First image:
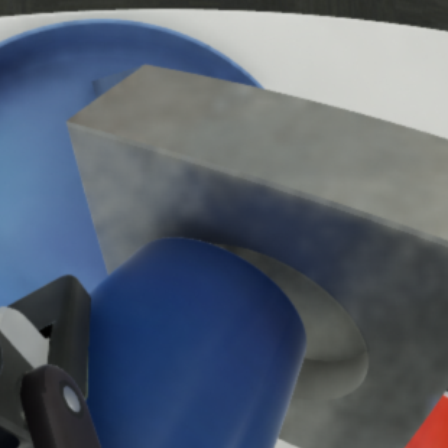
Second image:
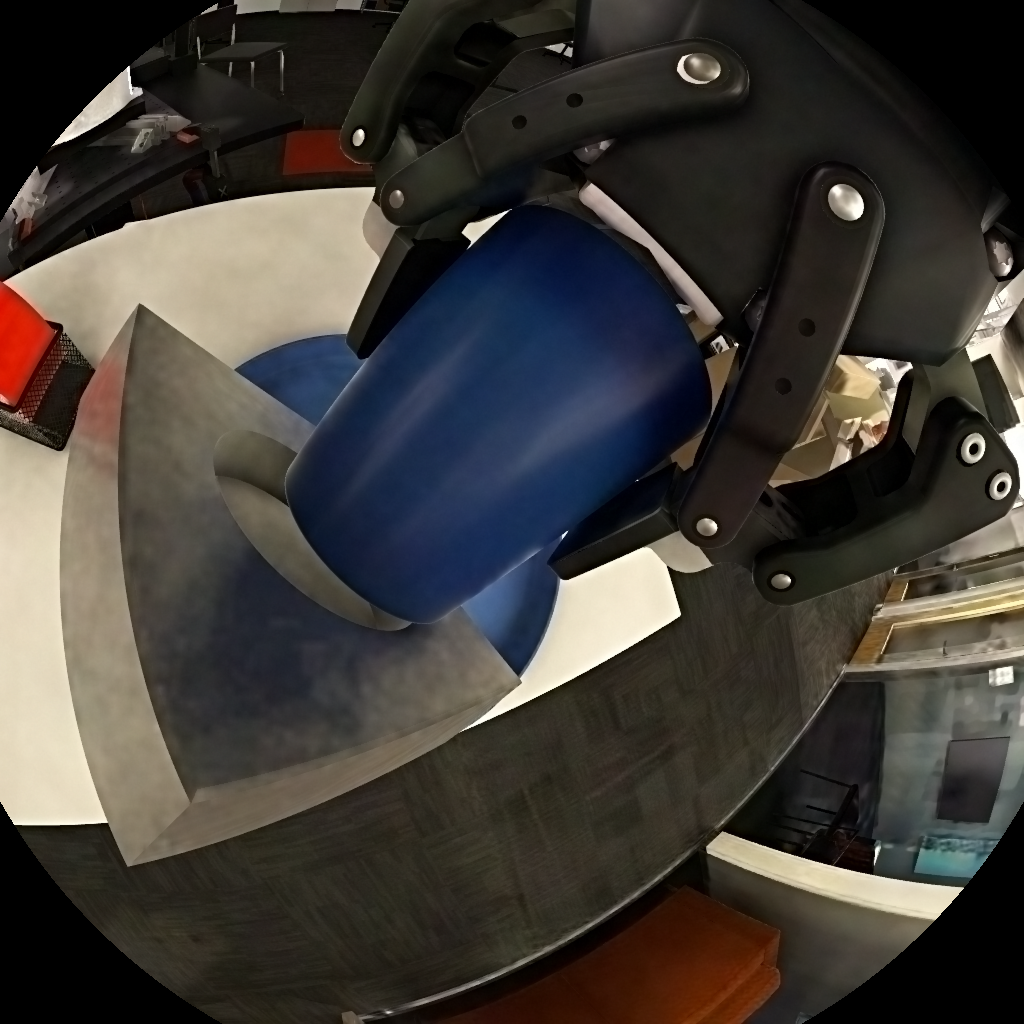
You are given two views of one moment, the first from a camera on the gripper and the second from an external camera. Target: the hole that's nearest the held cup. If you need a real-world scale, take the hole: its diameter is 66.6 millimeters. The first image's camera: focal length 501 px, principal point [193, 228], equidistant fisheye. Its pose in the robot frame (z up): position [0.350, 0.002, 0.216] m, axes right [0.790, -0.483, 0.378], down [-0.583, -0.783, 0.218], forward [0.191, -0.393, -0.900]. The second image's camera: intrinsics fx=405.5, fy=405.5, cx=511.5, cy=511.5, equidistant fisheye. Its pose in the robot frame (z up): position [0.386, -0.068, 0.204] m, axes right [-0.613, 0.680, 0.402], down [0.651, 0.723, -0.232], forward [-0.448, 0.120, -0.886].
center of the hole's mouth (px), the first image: [259, 332]
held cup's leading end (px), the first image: [215, 311]
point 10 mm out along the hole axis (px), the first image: [243, 358]
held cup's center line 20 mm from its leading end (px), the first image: [180, 364]
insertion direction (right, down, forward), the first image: [0.52, -0.62, 0.59]
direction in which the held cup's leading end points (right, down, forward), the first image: [0.48, -0.61, 0.63]
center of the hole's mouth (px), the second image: [323, 522]
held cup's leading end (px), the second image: [367, 540]
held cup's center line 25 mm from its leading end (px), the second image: [432, 475]
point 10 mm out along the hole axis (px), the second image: [348, 494]
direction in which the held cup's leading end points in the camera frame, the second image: [-0.73, 0.67, 0.07]
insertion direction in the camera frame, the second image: [-0.73, 0.68, 0.02]
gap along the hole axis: 2.5 mm
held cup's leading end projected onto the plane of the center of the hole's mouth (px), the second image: [361, 546]
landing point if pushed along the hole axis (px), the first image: [219, 305]

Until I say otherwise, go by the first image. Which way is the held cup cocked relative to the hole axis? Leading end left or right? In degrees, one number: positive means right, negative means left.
-2

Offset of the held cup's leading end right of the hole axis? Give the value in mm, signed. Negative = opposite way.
-13.9

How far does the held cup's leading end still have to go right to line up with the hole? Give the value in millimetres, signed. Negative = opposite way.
+13.9

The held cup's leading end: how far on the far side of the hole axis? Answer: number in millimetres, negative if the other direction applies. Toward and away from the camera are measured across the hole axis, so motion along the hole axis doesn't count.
-0.3

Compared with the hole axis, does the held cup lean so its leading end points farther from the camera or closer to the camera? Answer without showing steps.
farther
